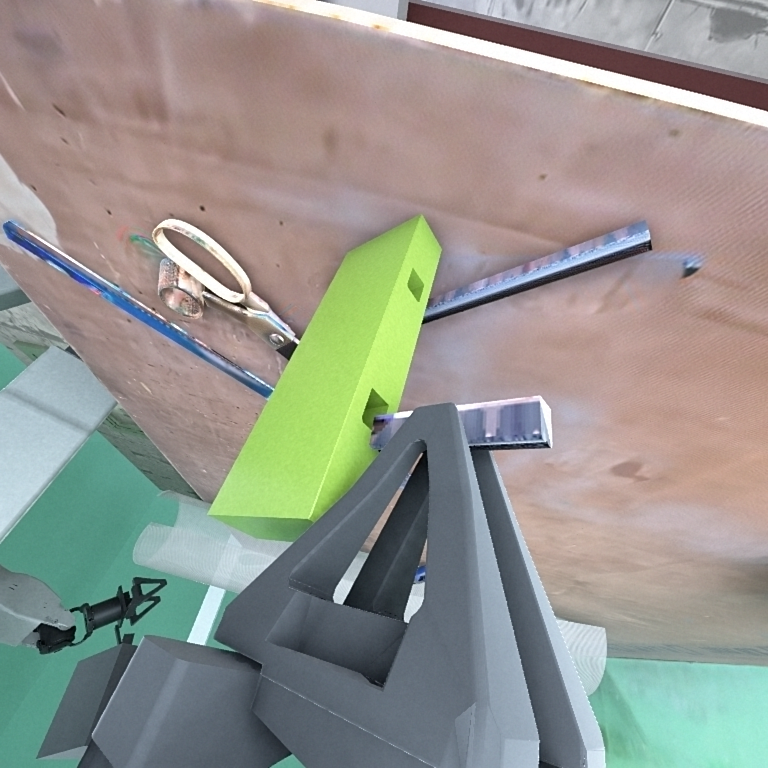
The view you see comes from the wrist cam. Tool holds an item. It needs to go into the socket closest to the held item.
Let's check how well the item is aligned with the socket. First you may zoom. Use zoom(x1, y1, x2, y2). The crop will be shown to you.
zoom(350, 340, 520, 510)
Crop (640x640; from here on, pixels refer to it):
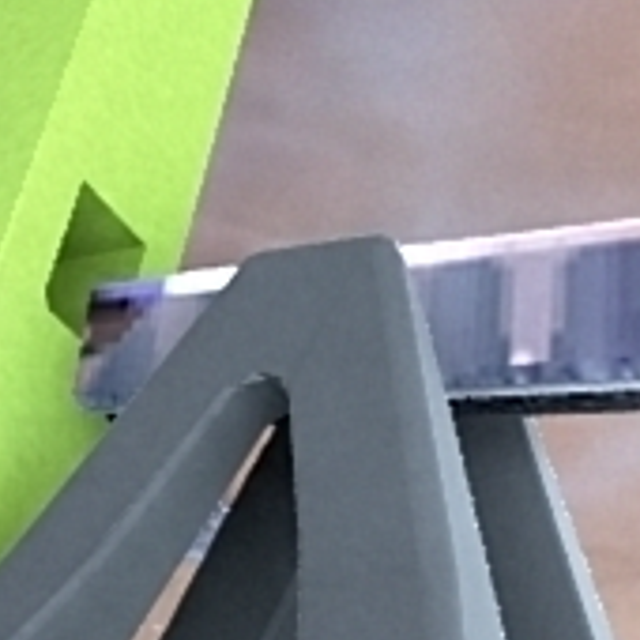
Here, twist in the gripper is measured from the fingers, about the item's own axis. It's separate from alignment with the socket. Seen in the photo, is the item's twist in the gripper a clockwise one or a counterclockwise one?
It's a counterclockwise twist.
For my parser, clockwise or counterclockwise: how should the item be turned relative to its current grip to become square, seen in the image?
clockwise
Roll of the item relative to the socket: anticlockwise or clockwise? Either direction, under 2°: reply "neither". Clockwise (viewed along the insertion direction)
Anticlockwise
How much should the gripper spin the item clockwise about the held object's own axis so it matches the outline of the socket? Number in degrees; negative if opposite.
12
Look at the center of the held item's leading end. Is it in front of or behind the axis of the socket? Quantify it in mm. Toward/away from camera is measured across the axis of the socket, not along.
0.7 mm in front
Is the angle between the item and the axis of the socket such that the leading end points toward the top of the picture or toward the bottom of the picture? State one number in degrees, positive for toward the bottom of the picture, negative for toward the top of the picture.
-1
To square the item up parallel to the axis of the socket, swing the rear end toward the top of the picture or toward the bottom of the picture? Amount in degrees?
1° up
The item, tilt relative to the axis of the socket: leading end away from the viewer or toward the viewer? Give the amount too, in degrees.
1° away
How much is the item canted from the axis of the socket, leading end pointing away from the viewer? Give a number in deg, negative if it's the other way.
1
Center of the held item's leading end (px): [111, 361]
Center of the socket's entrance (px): [96, 272]
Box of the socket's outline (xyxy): [40, 178, 146, 368]
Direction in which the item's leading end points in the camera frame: [-0.78, 0.17, 0.60]
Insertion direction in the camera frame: [-0.80, 0.18, 0.58]
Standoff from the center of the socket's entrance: 0.7 mm
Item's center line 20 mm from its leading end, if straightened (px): [293, 337]
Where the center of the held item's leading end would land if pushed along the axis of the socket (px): [105, 362]
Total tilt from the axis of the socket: 2°
